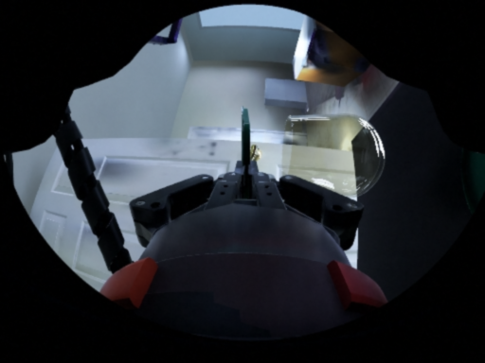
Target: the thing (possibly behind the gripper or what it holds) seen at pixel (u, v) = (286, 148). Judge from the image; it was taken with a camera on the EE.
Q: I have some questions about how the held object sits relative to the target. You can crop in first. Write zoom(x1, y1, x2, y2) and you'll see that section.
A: zoom(190, 60, 360, 230)
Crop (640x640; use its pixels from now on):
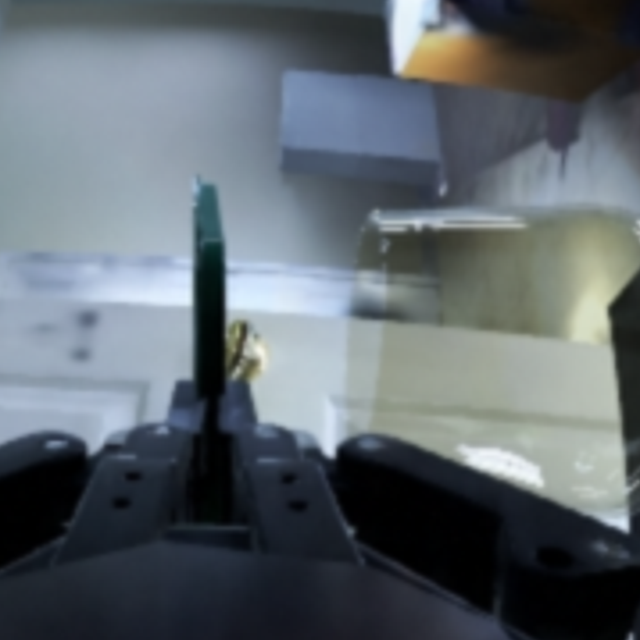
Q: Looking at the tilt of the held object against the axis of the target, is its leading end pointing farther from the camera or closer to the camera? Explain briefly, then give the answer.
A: If it were straight, the held object would be seen about 92° from end-on
It's seen about 88° from end-on
Its rear end leans 92 - 88 = 4° closer to the camera, so its leading end points farther from the camera
So: farther
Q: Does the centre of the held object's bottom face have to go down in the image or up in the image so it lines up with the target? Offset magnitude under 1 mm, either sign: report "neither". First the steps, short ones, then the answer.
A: Leading end at (218, 361), target at (362, 335)
Gap along the axis ≈ 39.1 mm
Pushed straight on, it lands at (363, 371)
Its miss has a component of 35.5 px down in the image
Scale that way ≈ 3.63 px/mm
Offset = 35.5 / 3.63 = 9.8 mm
So: up
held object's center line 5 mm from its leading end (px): (199, 361)
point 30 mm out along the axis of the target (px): (254, 327)
